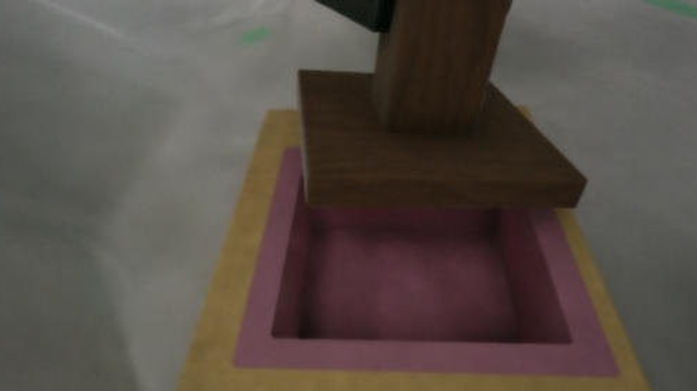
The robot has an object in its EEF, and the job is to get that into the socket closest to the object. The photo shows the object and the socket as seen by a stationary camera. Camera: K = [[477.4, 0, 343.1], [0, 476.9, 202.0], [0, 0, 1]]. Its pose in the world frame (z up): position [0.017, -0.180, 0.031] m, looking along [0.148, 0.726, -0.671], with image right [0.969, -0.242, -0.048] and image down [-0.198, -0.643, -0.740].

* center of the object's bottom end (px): (414, 143)
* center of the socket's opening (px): (410, 232)
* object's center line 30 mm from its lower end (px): (437, 25)
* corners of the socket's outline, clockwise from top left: (303, 159), (510, 158), (574, 344), (269, 338)
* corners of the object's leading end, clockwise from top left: (296, 94), (482, 101), (577, 210), (305, 208)
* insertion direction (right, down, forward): [0.05, 0.74, 0.67]
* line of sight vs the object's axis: 64 degrees
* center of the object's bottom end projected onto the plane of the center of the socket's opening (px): (411, 184)
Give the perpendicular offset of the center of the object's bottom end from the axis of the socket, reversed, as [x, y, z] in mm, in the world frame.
[-6.7, -17.8, 0.0]
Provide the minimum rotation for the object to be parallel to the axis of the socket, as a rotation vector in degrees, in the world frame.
[5, -9, 0]
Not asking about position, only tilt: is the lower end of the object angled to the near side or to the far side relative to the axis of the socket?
near side
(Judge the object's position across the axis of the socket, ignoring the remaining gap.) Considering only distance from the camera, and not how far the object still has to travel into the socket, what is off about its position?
It is too far from the camera
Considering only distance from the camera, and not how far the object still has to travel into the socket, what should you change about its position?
Move it closer to the camera
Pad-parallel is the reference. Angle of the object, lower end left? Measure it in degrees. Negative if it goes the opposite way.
0
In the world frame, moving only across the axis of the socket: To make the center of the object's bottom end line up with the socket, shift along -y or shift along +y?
-y
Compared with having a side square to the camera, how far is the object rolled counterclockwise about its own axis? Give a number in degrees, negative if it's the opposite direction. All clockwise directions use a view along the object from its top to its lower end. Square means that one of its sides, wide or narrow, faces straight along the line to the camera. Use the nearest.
+19
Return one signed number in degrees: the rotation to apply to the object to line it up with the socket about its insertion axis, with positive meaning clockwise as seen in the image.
9
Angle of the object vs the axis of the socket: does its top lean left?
no
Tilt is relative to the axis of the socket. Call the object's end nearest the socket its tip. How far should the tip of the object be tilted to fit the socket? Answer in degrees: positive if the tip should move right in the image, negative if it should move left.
+7°
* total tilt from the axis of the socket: 11 degrees
